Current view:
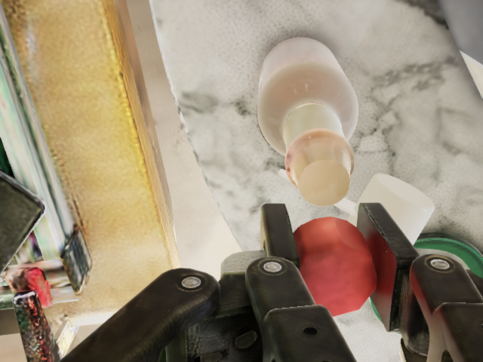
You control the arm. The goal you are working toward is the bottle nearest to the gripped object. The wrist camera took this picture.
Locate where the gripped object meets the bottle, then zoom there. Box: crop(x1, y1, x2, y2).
crop(210, 90, 430, 310)
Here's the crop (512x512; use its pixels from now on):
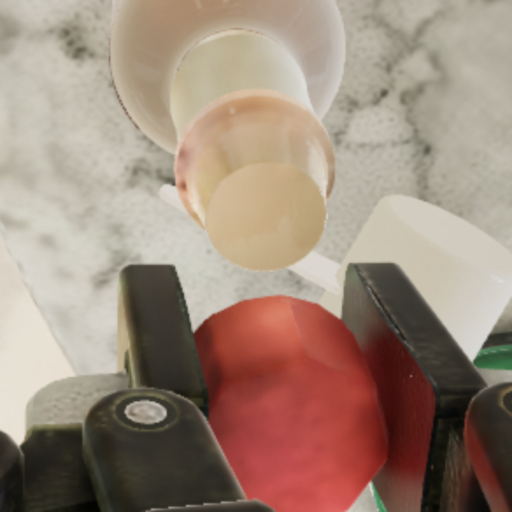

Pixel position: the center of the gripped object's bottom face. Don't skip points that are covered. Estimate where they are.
(266, 378)

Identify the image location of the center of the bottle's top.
(266, 217)

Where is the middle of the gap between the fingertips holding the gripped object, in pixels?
(251, 330)

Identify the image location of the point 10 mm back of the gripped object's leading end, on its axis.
(280, 426)

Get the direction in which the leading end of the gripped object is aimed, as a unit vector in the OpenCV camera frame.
[-0.04, -0.45, 0.89]

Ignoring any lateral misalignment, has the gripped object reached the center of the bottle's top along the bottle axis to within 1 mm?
no

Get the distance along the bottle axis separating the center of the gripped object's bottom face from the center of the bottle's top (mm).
35

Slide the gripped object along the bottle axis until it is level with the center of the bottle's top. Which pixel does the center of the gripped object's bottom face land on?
(245, 261)

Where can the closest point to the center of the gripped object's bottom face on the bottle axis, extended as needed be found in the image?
(291, 328)

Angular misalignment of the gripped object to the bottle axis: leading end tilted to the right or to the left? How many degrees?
4 degrees left

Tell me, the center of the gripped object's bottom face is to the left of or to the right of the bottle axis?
left

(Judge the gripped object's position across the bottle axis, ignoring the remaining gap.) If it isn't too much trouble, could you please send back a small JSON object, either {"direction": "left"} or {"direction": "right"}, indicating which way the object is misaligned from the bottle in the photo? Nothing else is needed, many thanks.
{"direction": "left"}

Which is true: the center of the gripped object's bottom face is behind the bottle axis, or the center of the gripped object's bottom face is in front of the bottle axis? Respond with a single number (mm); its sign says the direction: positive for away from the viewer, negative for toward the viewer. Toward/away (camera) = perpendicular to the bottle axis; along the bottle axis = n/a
6

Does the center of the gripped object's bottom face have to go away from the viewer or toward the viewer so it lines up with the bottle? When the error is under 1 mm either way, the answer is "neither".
toward

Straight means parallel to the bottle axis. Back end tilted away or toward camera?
away

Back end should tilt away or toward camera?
toward
